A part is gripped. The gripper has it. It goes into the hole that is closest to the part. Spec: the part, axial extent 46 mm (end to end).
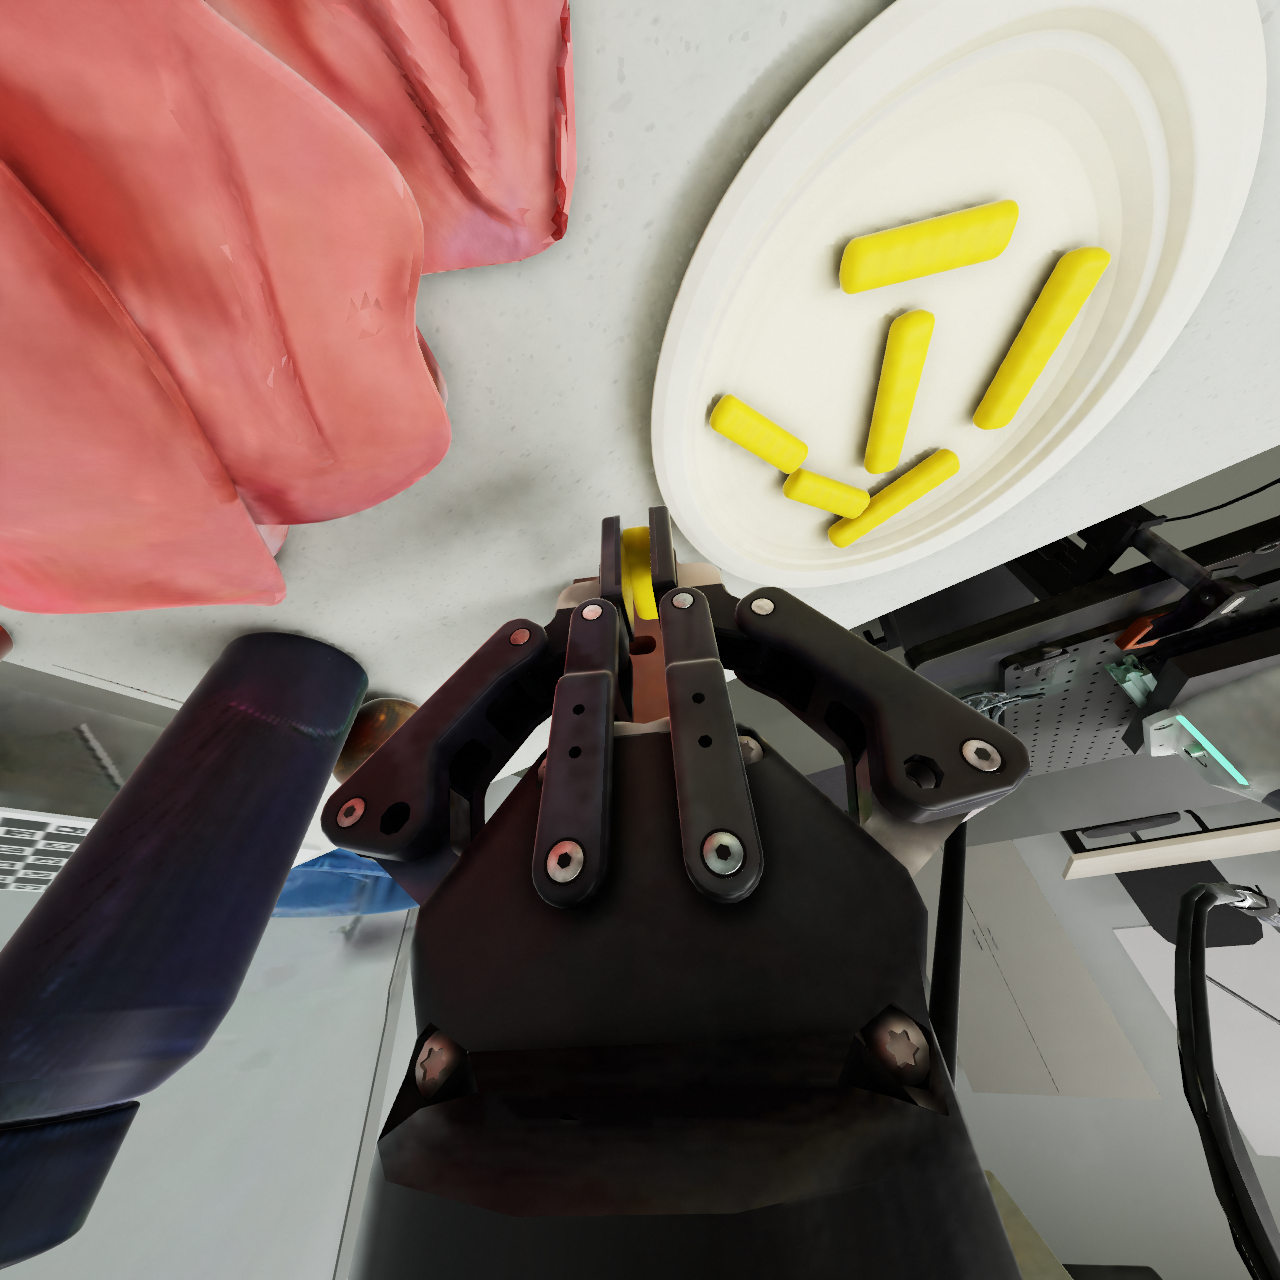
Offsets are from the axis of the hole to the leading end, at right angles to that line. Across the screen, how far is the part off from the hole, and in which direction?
7.7 mm to the right

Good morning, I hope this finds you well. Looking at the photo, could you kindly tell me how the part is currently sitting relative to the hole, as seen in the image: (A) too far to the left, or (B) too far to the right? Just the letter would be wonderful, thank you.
B

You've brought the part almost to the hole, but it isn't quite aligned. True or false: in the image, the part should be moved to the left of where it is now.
True

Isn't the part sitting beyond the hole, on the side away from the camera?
Yes

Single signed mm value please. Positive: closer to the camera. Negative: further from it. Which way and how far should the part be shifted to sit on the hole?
1.7

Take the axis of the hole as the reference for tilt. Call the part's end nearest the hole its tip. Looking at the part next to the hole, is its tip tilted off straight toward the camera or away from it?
Its tip is tilted off away from the camera.

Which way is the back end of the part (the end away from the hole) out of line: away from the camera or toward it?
Toward it

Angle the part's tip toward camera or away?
toward
